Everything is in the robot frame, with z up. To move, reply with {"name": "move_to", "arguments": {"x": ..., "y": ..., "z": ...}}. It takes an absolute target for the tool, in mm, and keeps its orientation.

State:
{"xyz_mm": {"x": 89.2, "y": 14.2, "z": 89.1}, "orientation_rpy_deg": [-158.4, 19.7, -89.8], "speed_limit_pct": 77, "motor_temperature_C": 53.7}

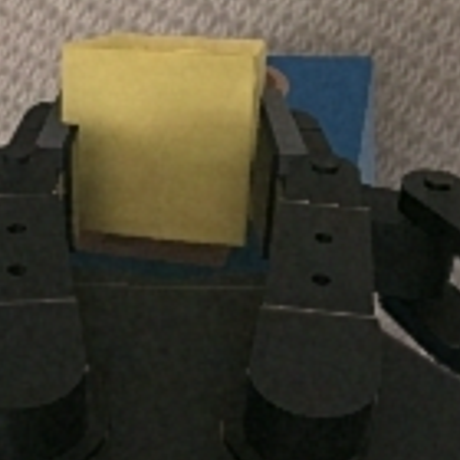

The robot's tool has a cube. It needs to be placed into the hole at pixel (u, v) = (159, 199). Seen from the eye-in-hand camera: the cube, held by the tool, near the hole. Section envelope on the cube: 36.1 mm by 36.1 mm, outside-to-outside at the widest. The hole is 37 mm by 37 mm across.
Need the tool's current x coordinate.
89.2
